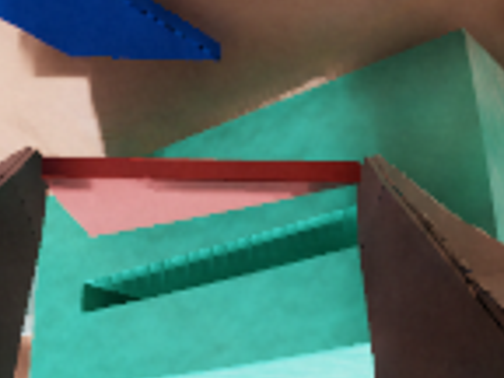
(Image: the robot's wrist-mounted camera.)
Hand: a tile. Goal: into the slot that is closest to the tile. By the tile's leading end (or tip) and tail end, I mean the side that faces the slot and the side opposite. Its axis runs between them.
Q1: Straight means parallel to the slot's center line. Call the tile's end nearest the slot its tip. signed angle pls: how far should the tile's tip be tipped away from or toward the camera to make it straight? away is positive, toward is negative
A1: +2°
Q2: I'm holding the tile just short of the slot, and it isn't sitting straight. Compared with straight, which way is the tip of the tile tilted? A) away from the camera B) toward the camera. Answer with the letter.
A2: B
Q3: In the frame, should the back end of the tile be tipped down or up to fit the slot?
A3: up
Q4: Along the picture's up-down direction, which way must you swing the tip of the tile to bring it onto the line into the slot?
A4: Downward
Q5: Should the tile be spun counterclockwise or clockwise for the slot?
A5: Counterclockwise
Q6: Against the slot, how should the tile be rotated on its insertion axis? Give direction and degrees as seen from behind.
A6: Anticlockwise 7°
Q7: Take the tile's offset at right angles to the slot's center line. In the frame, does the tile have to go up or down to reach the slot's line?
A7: It has to go down in the frame.
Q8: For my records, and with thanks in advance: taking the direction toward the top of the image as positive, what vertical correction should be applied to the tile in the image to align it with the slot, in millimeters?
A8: -12 mm
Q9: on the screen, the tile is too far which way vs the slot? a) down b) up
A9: b
